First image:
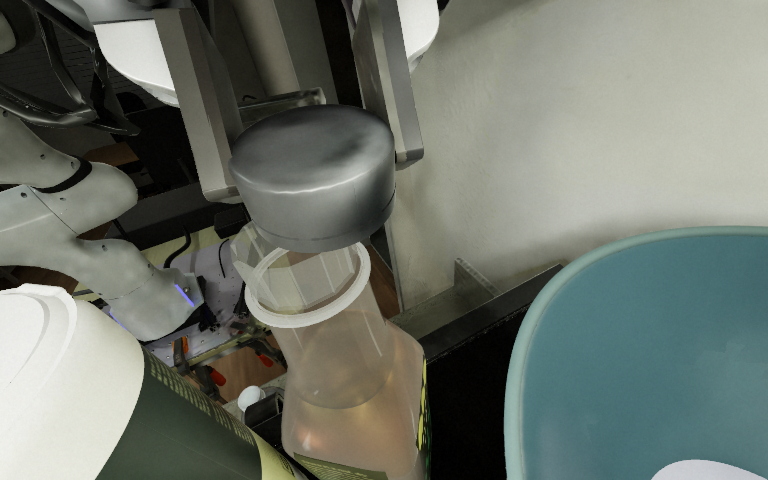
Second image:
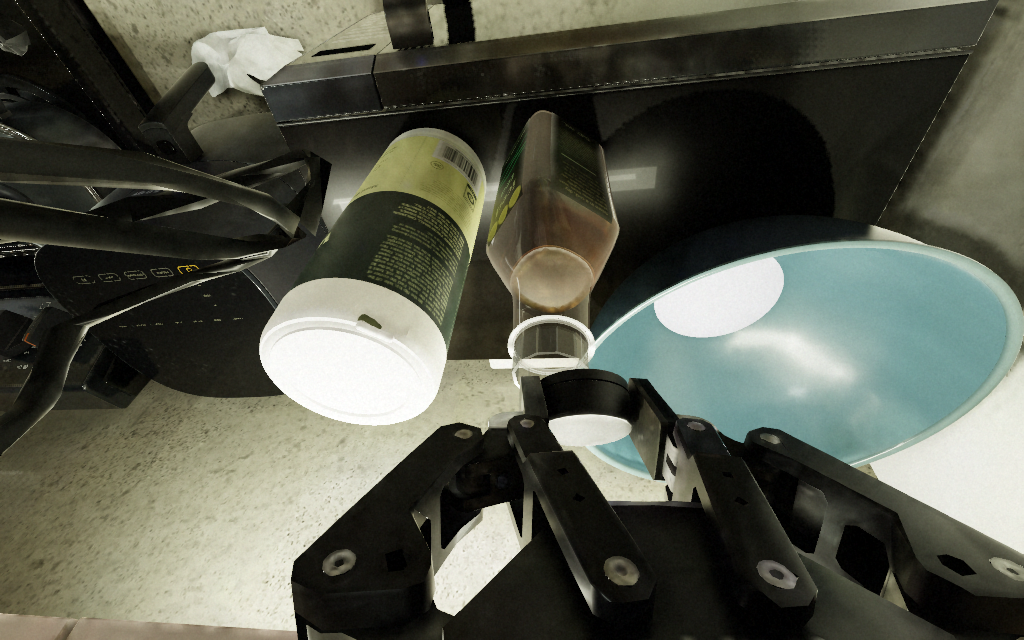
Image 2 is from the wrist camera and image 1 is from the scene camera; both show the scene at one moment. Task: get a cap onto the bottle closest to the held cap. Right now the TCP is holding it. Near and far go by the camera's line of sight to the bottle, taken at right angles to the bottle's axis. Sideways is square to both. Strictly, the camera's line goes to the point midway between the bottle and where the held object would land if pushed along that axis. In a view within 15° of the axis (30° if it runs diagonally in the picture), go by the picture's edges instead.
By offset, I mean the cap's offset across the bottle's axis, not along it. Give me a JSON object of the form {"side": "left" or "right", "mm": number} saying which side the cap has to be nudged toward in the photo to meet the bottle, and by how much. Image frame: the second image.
{"side": "left", "mm": 12}
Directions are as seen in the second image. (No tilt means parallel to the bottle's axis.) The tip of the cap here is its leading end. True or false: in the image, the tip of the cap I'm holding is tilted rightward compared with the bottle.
False
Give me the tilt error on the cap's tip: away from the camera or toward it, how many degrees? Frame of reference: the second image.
Toward the camera, 11°
